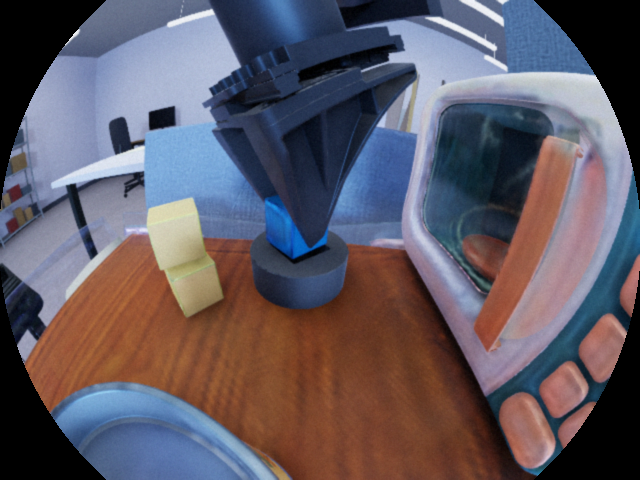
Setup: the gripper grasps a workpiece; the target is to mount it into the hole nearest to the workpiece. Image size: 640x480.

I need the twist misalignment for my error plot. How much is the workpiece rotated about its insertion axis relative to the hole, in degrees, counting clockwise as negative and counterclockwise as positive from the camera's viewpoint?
4°
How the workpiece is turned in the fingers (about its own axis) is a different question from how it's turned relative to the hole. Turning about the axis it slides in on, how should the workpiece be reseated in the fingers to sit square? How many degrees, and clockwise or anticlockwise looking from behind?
5 degrees clockwise
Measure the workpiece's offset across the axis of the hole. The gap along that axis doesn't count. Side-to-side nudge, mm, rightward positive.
2.3 mm
